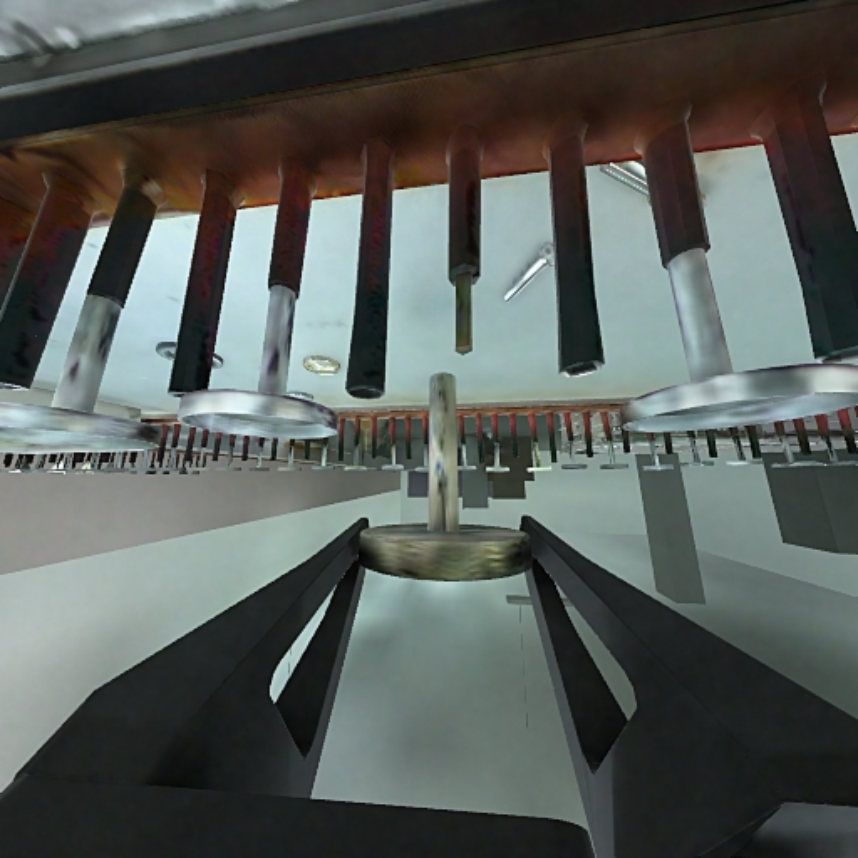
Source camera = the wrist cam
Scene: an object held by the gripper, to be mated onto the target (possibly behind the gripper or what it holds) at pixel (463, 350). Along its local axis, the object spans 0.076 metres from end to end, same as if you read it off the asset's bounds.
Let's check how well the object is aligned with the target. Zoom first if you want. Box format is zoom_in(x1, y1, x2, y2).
zoom_in(360, 300, 530, 470)
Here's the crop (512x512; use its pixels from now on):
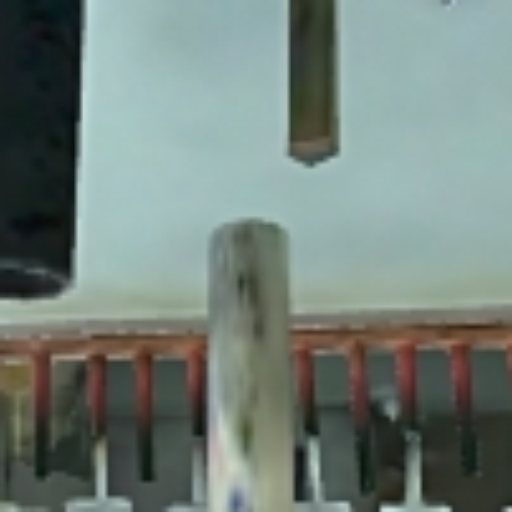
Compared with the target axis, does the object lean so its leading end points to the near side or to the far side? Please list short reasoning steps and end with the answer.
If it were straight, the object would be seen about 68° from end-on
It's seen about 63° from end-on
Its back end leans 68 - 63 = 5° to the near side, so its leading end points to the far side
Final answer: far side
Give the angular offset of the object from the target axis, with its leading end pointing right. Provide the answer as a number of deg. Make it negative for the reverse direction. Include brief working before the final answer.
Leading end at (249, 238)
30 mm back along its center line: (250, 426)
If it were straight, that would be at (252, 429)
The difference has a component of 1.3 px left
At about 6.82 px/mm, that's 1.3 / 6.82 = 0.2 mm
Its back end leans asin(0.2 / 30) = 0° that way
Final answer: 0
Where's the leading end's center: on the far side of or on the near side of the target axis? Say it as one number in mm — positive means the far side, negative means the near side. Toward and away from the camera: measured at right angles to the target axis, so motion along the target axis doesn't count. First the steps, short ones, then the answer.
Leading end at (249, 238), target at (313, 154)
Gap along the axis ≈ 12.9 mm
Pushed straight on, it lands at (248, 161)
Its miss has a component of 4.0 px to the far side
Scale that way ≈ 3.05 px/mm
Offset = 4.0 / 3.05 = 1.3 mm
Final answer: +1.3
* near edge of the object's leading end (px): (247, 219)
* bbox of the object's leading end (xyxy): [209, 219, 289, 256]
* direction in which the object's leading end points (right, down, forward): [0.01, -0.96, 0.27]
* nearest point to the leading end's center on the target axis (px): (316, 232)
